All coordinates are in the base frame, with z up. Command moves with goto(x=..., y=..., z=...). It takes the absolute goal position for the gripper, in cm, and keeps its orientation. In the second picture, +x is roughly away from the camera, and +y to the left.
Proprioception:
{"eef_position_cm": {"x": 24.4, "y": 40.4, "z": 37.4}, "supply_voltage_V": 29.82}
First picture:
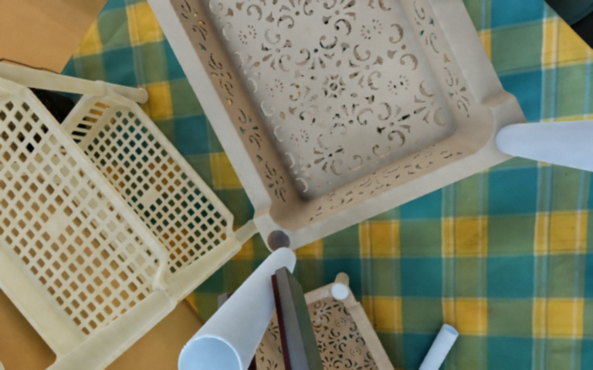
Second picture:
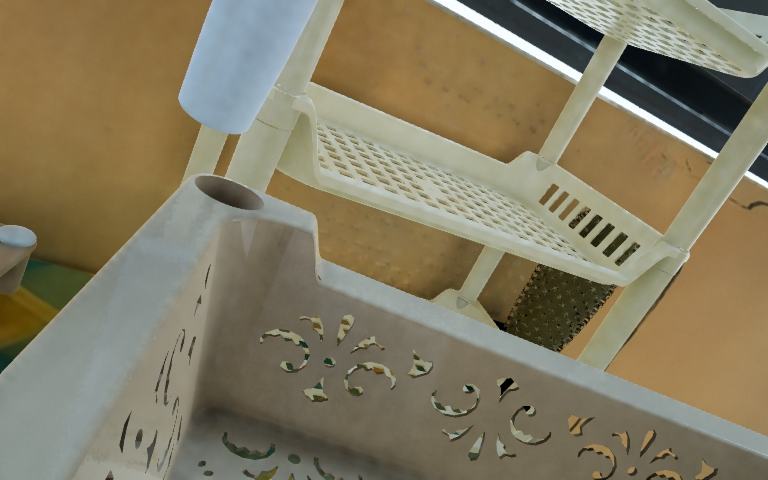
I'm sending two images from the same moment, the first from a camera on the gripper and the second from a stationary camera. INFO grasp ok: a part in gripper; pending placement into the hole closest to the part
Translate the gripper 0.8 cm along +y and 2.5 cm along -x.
goto(x=21.9, y=41.2, z=37.4)
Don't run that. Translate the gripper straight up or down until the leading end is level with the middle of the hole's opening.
goto(x=24.4, y=40.4, z=35.7)
